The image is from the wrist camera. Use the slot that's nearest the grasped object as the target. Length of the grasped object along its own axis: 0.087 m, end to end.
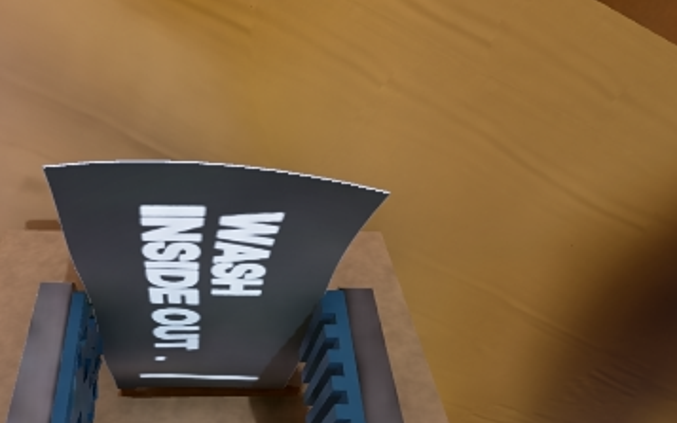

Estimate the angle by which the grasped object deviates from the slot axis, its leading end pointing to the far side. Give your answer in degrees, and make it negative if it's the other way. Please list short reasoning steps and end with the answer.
Leading end at (200, 387)
50 mm back along its center line: (205, 301)
If it were straight, that would be at (204, 248)
The difference has a component of 48.6 px to the near side
At about 4.6 px/mm, that's 48.6 / 4.6 = 10.6 mm
Its tail end leans asin(10.6 / 50) = 12° that way, so its leading end points to the far side
Answer: 12
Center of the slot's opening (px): (210, 388)
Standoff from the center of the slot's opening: 0.3 mm
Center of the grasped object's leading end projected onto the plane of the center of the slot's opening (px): (200, 387)
